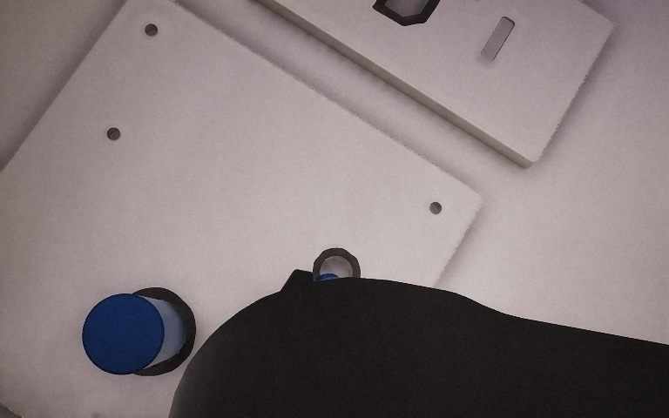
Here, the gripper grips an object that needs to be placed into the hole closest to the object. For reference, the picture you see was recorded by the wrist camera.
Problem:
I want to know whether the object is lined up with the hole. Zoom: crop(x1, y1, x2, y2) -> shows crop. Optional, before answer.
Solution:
crop(250, 200, 390, 340)
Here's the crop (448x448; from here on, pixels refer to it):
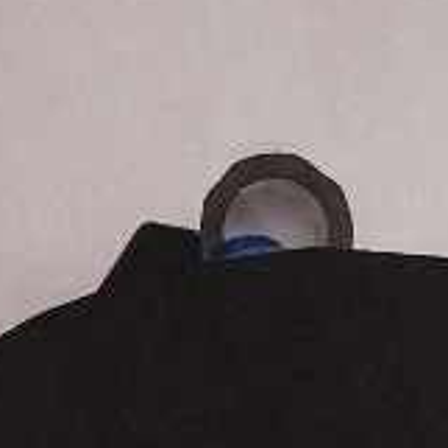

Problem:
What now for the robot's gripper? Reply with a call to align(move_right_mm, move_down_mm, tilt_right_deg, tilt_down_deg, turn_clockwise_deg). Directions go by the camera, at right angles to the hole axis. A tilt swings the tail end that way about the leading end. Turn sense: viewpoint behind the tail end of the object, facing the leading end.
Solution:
align(3.9, -5.4, 2, -12, 0)

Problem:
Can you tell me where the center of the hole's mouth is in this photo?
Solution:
(276,231)

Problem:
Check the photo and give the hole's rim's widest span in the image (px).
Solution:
108

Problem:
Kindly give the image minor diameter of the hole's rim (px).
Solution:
106

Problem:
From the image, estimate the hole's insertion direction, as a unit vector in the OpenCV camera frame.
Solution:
[-0.10, 0.15, 0.98]

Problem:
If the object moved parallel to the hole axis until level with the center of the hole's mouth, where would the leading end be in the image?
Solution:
(229,297)

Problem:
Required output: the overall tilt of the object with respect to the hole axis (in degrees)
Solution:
12.7
